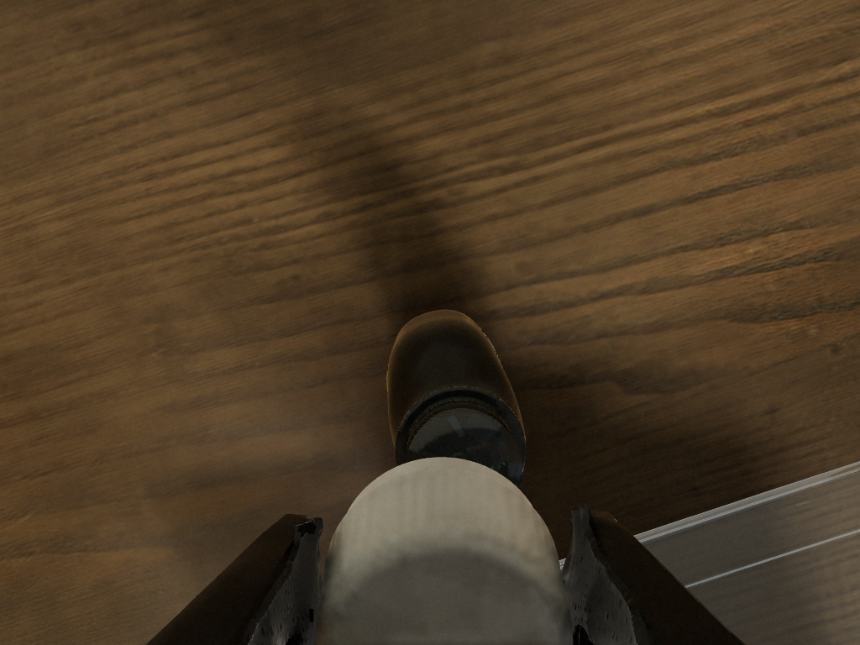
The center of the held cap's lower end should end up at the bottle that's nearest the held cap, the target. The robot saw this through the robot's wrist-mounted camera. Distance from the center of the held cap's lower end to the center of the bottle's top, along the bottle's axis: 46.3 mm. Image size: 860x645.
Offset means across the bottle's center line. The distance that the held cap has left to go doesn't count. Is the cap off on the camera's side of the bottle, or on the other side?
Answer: the camera's side

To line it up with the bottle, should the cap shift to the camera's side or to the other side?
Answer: the other side

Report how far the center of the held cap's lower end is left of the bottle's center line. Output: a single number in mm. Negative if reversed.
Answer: 5

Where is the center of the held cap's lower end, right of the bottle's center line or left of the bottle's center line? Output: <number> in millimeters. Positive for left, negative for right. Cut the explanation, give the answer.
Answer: 5

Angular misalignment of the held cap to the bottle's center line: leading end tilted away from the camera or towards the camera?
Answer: Towards
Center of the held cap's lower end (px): (441, 552)
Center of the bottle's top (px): (463, 470)
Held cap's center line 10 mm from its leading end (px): (442, 594)
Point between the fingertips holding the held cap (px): (441, 548)
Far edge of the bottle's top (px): (468, 527)
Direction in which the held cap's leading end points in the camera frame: [0.00, -0.22, 0.98]
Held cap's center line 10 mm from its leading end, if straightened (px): (442, 583)
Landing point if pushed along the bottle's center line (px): (438, 461)
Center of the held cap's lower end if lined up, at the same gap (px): (477, 564)
